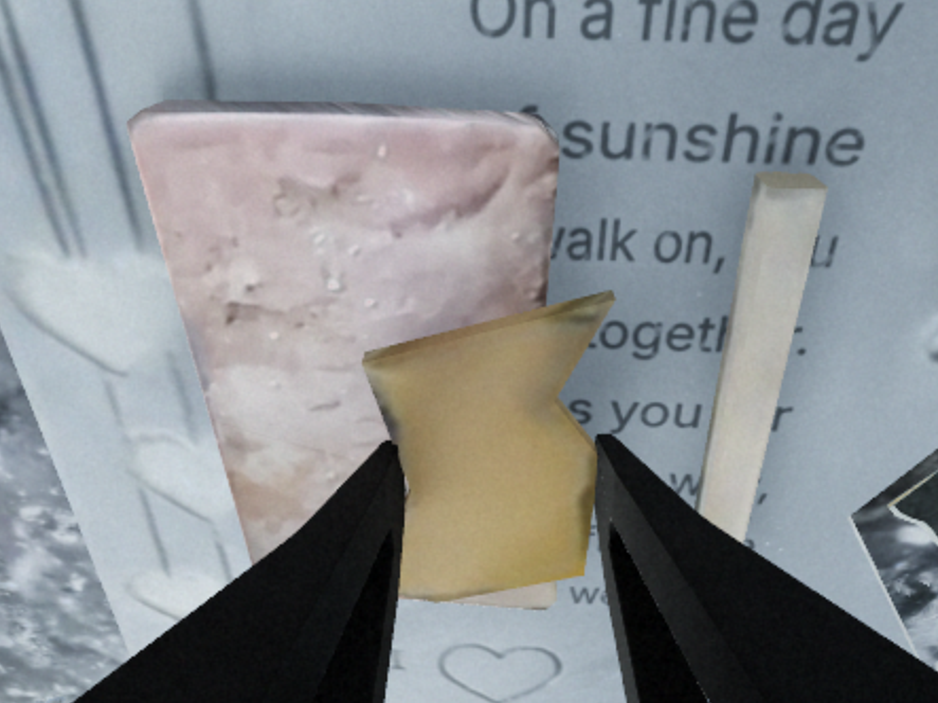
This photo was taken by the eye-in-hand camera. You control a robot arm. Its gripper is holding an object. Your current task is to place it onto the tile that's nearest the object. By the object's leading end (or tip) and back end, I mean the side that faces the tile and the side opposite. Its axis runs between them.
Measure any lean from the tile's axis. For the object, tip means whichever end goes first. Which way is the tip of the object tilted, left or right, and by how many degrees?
Left, 4 degrees
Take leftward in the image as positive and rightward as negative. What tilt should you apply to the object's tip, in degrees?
-4°
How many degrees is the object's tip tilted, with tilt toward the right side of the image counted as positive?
-4°
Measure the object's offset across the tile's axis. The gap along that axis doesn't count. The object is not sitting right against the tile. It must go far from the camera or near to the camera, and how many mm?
Near to the camera, by 1.3 mm.
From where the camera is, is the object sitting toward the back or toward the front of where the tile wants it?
back
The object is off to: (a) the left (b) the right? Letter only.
b
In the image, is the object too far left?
No
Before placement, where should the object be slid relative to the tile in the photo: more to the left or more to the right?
It should be slid more to the left.
